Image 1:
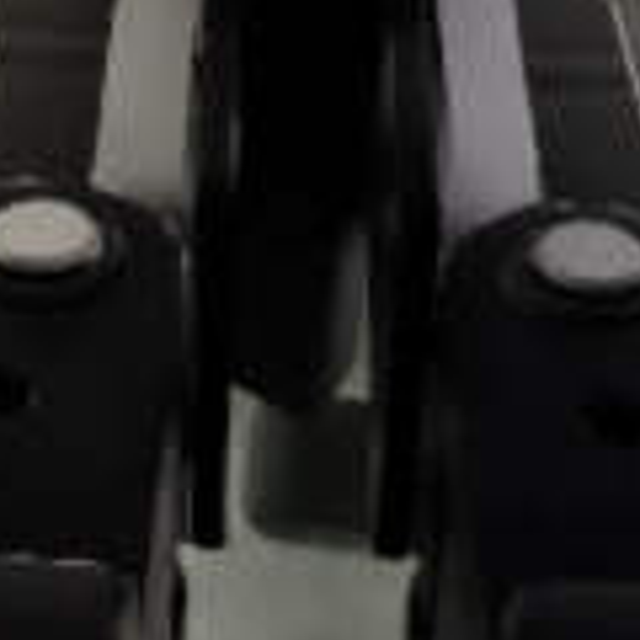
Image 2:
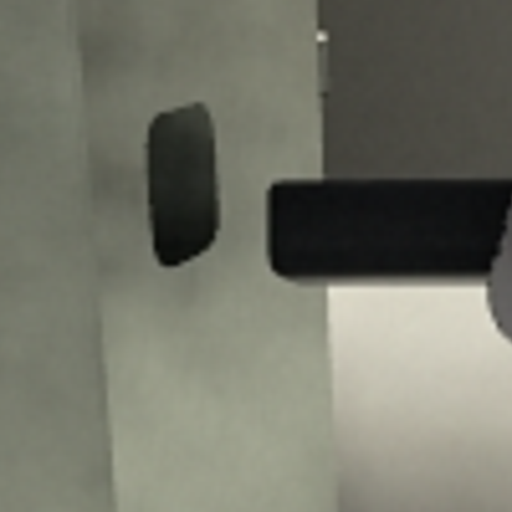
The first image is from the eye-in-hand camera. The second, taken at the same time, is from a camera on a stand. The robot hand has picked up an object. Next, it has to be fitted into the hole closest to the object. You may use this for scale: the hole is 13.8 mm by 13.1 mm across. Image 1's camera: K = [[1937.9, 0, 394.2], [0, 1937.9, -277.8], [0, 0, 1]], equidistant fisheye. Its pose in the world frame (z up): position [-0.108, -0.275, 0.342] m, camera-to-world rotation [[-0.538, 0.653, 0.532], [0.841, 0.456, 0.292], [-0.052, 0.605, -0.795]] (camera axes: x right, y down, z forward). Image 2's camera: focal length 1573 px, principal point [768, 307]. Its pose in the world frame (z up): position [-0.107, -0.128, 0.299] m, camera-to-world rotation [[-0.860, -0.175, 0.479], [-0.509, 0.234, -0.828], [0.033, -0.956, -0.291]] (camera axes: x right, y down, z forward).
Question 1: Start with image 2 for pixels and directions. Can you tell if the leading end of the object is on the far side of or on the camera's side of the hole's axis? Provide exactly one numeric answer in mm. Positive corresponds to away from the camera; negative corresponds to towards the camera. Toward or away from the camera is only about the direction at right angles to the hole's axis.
5.6
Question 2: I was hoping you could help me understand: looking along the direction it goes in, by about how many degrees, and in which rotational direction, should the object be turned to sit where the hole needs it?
21° counterclockwise
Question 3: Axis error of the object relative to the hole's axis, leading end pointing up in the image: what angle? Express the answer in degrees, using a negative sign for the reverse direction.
-4
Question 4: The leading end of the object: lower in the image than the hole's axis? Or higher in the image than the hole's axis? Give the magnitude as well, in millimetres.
3.9 mm lower
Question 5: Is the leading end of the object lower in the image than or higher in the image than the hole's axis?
Lower
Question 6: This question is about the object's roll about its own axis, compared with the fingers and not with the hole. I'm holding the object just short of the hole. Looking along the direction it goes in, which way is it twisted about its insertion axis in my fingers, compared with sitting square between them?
Clockwise
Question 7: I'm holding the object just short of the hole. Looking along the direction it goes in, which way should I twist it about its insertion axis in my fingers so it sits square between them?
Counterclockwise
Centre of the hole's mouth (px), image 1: [339, 471]
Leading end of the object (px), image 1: [287, 360]
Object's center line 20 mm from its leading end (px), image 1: [296, 206]
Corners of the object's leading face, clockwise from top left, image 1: [260, 291], [370, 341], [316, 432], [203, 378]
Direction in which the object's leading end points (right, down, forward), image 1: [-0.07, 0.75, 0.66]
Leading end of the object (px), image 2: [281, 234]
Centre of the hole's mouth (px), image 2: [184, 184]
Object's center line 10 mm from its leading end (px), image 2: [394, 232]
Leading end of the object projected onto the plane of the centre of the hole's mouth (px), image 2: [209, 231]
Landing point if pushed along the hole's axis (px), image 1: [283, 407]
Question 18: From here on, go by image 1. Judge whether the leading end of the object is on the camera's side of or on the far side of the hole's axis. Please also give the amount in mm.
5.1 mm to the far side
